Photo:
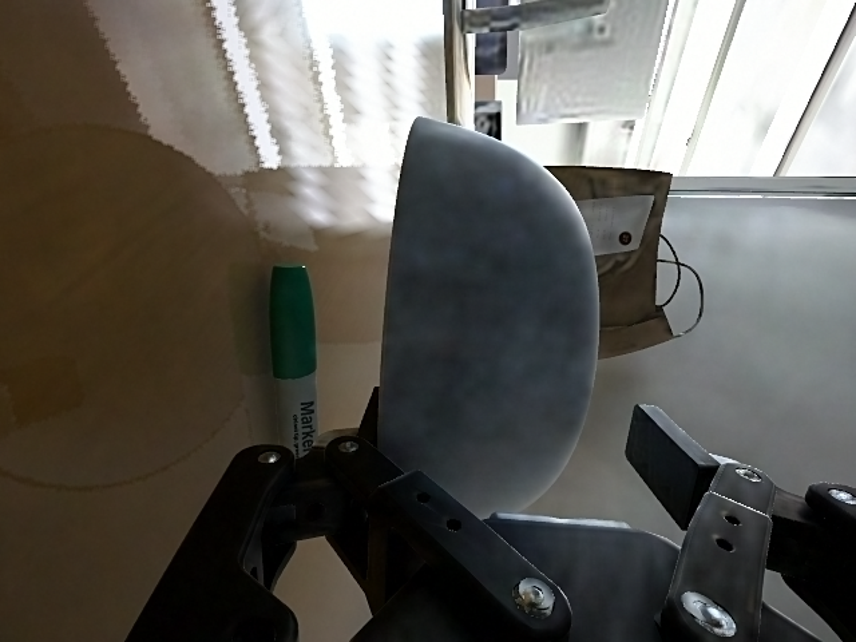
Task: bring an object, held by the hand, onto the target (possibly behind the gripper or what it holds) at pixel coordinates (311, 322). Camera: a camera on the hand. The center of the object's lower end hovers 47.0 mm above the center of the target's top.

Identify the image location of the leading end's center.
(406, 329)
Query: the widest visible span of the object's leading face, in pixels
430 px
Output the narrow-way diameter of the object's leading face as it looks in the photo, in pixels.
35 px
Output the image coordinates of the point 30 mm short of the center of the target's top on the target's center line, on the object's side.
(371, 326)
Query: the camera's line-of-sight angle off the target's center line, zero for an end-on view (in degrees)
64.2°
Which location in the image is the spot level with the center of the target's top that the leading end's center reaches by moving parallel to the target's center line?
(311, 322)
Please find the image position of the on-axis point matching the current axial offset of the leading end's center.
(406, 328)
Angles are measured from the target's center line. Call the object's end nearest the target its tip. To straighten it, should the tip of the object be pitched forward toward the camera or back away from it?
The tip should be pitched back away from the camera.
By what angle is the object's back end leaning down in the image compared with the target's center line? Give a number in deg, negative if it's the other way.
0.4
